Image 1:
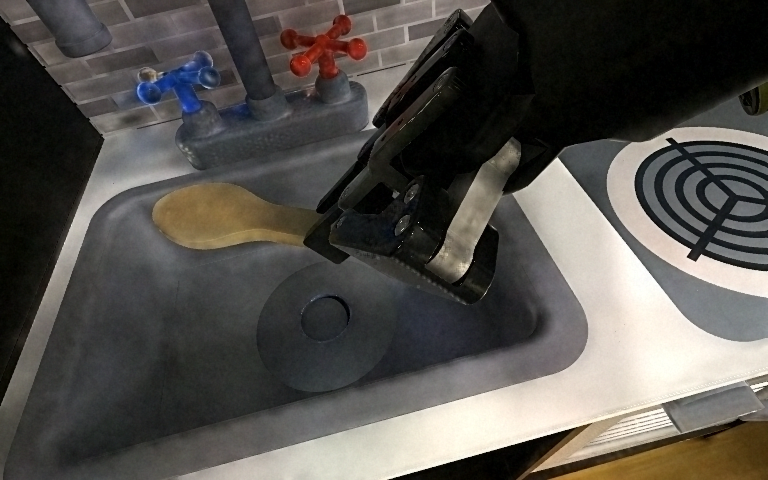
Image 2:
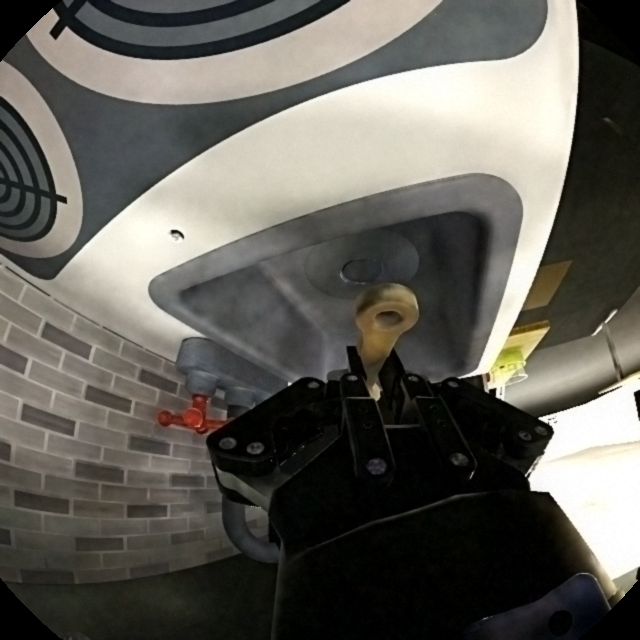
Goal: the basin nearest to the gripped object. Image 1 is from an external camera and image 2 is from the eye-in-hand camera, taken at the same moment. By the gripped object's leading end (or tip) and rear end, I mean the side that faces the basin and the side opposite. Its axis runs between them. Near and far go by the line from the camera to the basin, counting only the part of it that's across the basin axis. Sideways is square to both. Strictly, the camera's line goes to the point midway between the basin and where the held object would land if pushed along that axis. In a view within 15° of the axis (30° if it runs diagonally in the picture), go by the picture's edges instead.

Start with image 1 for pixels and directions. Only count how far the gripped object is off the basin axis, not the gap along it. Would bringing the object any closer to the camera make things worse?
Yes
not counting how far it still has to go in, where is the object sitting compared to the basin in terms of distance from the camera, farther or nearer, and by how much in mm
nearer, 5.2 mm
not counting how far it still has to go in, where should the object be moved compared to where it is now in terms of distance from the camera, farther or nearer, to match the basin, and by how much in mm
farther, 5.2 mm
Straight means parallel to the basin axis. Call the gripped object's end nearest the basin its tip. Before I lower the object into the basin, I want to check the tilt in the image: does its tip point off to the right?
No
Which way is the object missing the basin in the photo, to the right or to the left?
It's missing it to the right.
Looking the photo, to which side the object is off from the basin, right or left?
Right
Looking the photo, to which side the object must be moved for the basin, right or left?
Left
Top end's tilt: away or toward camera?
toward
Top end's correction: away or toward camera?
away
